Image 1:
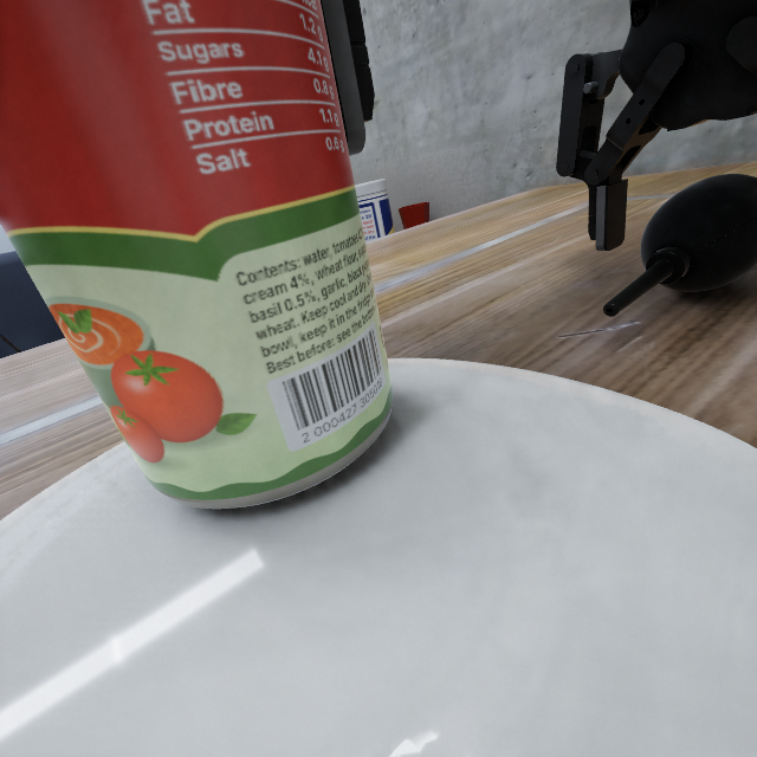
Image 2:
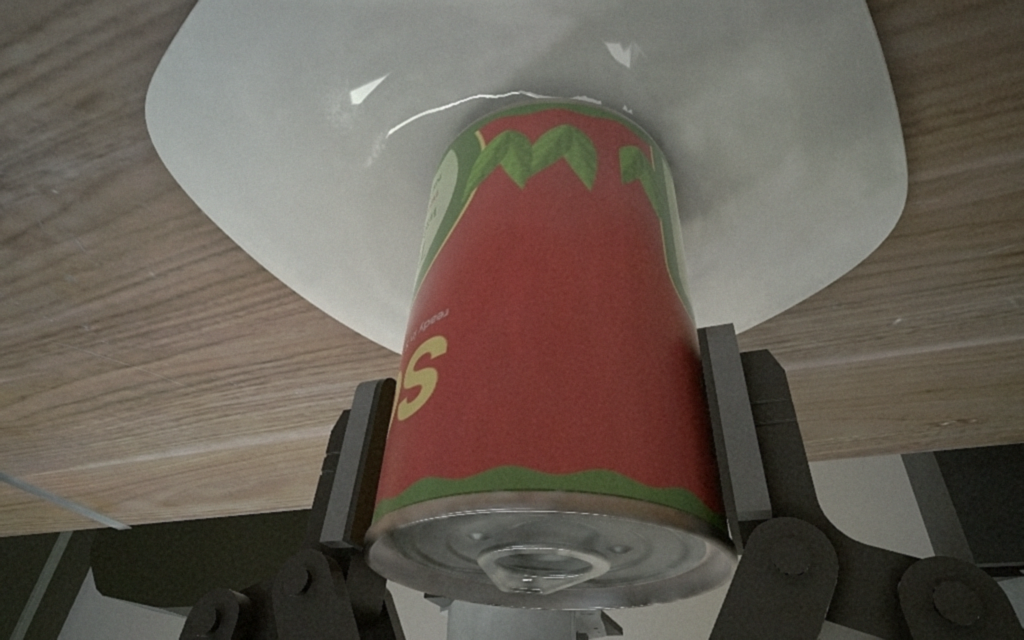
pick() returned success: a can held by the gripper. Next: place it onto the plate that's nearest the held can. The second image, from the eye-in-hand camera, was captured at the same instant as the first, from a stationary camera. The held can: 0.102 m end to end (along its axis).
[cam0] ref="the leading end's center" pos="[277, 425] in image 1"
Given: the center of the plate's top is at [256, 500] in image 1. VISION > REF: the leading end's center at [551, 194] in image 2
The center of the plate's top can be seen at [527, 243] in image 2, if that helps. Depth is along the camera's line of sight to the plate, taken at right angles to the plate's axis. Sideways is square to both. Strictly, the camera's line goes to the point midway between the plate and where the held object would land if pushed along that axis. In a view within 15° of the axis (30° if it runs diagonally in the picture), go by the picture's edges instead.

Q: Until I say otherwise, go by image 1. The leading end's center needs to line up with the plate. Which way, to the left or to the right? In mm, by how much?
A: 11.2 mm left

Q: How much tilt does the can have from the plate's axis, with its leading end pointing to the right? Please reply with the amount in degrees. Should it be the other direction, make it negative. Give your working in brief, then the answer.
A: Leading end at [277, 425]
50 mm back along its center line: [212, 239]
If it were straight, that would be at [208, 239]
The difference has a component of 3.1 px to the right
At about 4.68 px/mm, that's 3.1 / 4.68 = 0.7 mm
Its back end leans asin(0.7 / 50) = 1° that way, so its leading end points to the left
Answer: -1

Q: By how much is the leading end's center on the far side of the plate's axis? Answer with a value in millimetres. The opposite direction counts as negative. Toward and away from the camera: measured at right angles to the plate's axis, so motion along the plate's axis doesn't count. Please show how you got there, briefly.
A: Image 1: leading end at [277, 425], plate at [256, 500]
Image 2: leading end at [551, 194], plate at [527, 243]
Let g be the gap along the axis, d the offset away from image 1's camera, and s the offset to the right in image 1
s ≈ 11.2 mm
In image 1 it looks 15.7 mm out along the axis: 0.81 g + 0.58 d - 0.04 s = 15.7
In image 2 it looks -14.3 mm out along the axis: 0.71 g - 0.68 d - 0.16 s = -14.3
Solving: g = 3.9 mm, d = 22.4 mm
Answer: 22.4

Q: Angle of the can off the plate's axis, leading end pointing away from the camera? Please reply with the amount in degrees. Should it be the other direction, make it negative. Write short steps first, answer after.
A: If it were straight, the can would be seen about 62° from end-on
It's seen about 60° from end-on
Its back end leans 62 - 60 = 2° nearer to the camera, so its leading end points further from the camera
Answer: 2
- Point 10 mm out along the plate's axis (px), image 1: [241, 465]
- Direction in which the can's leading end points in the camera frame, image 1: [0.18, 0.87, 0.46]
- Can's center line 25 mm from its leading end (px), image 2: [550, 260]
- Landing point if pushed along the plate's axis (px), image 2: [551, 185]
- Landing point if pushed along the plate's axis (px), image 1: [281, 436]
